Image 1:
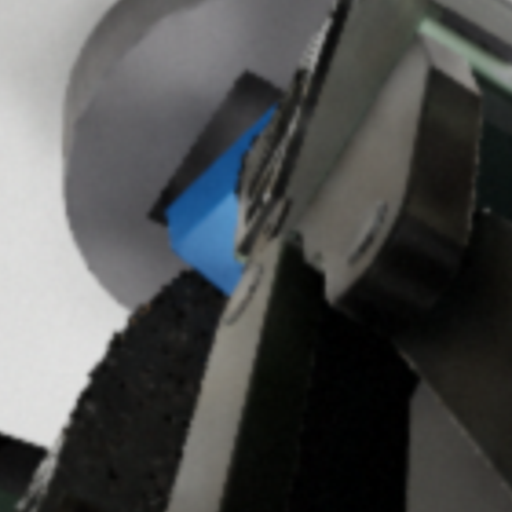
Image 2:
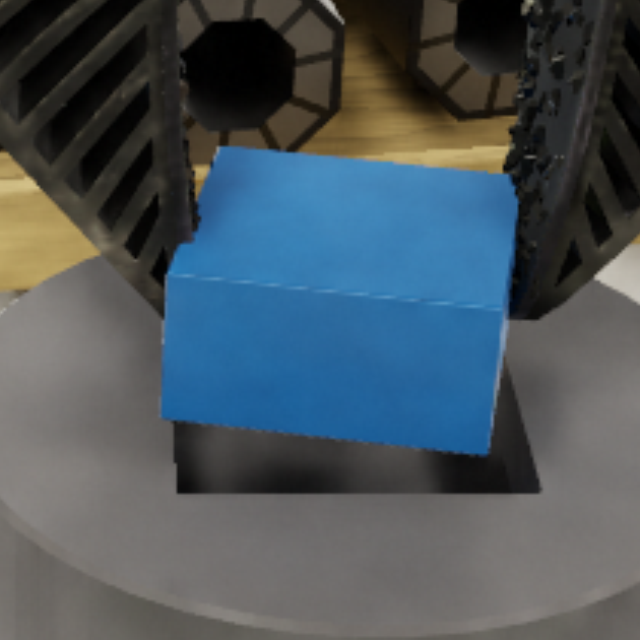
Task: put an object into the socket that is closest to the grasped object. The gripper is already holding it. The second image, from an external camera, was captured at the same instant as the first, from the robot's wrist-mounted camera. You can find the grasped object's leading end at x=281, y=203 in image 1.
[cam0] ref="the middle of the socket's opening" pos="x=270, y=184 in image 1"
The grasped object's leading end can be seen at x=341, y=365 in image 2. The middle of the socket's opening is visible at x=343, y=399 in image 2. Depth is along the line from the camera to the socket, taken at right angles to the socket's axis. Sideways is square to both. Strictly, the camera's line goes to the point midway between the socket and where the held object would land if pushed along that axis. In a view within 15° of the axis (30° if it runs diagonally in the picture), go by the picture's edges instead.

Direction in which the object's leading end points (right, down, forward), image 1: [-0.10, -0.43, 0.90]
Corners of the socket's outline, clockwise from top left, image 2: x=163, y=313, x=493, y=313, x=543, y=493, x=177, y=494
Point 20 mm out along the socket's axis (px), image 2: x=360, y=165
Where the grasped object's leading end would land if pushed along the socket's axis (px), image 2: x=338, y=408
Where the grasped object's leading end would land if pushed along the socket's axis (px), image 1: x=276, y=191

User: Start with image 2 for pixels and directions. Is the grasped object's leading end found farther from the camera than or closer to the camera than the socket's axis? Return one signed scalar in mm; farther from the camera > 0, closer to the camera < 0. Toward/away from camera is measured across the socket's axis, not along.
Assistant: -1.5

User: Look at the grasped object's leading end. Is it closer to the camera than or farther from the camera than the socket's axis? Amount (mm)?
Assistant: Closer, 1.5 mm

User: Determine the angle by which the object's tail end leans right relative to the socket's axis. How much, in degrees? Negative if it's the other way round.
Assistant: 0

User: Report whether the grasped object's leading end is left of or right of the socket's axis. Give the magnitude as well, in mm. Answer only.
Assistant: Left, 0.3 mm

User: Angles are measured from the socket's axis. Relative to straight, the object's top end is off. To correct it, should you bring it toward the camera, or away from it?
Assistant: toward

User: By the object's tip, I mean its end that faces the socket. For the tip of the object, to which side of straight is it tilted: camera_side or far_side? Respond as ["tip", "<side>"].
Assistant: ["tip", "camera_side"]

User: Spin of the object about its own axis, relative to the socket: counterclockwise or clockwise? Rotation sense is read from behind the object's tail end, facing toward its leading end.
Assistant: Clockwise
